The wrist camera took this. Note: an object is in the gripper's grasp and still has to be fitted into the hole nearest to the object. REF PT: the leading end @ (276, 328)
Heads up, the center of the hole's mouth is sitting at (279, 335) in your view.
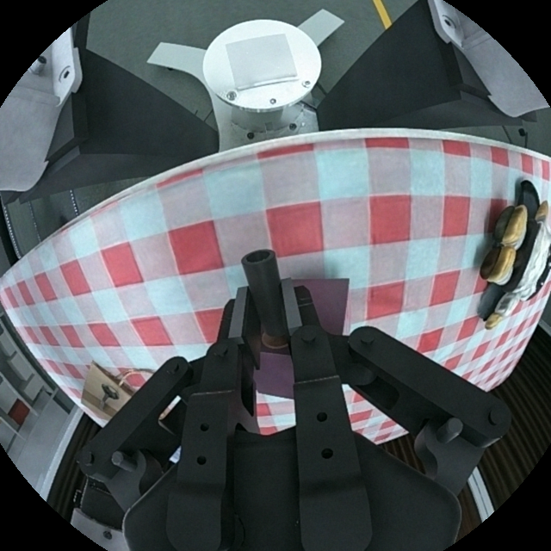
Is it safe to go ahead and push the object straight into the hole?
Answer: No. Tilt the object's rear end 3° to the far side, pivoting on its leading end. Then push it straight in.
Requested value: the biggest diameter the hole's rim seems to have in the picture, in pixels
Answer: 31 px
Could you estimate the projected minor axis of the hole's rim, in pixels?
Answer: 20 px
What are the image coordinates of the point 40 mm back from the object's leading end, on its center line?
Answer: (260, 265)
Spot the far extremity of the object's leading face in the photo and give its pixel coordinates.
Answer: (274, 321)
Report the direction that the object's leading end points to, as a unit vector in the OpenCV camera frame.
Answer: [0.19, 0.86, 0.48]
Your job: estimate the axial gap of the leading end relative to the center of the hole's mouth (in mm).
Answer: 5.4 mm
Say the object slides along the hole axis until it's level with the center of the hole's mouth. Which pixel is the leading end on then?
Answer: (278, 335)
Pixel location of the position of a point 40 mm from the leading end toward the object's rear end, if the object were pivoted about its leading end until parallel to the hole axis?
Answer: (259, 264)
